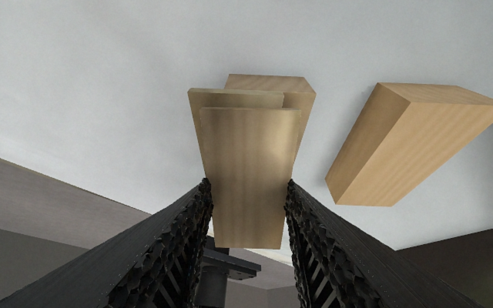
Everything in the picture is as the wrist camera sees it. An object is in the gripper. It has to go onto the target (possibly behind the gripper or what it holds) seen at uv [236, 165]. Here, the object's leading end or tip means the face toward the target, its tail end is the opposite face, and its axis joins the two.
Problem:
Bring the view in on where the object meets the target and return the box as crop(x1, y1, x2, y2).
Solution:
crop(90, 40, 330, 280)
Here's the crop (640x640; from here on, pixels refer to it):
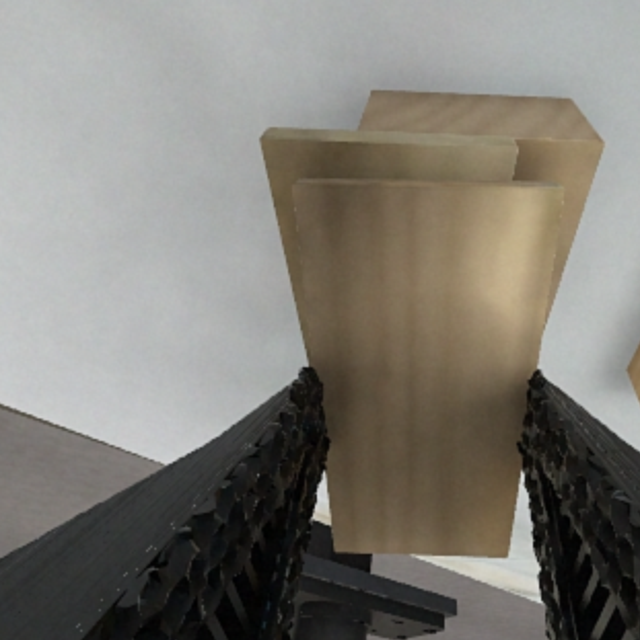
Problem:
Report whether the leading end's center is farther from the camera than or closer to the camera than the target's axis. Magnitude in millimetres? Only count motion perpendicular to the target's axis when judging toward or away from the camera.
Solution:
farther, 3 mm
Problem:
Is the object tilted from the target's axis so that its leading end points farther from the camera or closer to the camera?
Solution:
farther
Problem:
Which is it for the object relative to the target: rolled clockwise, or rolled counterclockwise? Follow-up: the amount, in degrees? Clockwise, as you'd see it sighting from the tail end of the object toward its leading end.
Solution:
counterclockwise, 2°
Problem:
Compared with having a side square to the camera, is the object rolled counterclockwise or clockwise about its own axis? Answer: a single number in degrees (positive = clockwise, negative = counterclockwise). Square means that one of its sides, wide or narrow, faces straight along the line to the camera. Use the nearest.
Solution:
-1
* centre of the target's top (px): (391, 334)
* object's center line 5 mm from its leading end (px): (423, 409)
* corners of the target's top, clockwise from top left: (255, 137), (521, 147), (464, 440), (322, 435)
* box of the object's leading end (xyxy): [300, 177, 557, 539]
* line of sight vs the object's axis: 38°
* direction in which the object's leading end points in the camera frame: [0.03, -0.43, 0.90]
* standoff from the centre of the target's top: 16 mm
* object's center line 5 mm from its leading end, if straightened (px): (423, 413)
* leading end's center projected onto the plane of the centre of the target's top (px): (425, 345)
